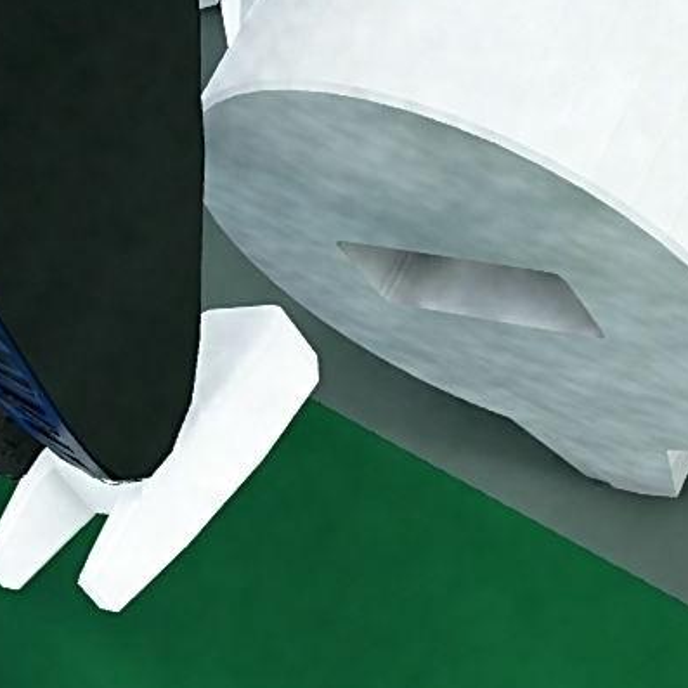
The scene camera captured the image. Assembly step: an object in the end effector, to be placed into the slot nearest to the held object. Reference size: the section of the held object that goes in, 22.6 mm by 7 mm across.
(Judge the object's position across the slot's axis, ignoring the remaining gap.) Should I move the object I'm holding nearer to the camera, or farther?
I should move it farther.

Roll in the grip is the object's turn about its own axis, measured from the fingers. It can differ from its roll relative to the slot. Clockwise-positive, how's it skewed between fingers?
+2°

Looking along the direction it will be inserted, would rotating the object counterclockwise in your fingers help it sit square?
Yes

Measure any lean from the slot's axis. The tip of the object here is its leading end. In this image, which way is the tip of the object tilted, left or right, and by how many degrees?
Right, 14 degrees

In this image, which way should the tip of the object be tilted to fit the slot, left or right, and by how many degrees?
Left, 14 degrees

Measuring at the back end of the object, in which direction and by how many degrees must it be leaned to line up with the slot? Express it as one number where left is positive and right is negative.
-14°

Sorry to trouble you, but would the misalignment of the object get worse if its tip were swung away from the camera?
Yes

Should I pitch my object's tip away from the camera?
No.

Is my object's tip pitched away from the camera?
Yes.

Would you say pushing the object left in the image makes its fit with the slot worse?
Yes

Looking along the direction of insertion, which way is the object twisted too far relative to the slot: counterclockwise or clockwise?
counterclockwise
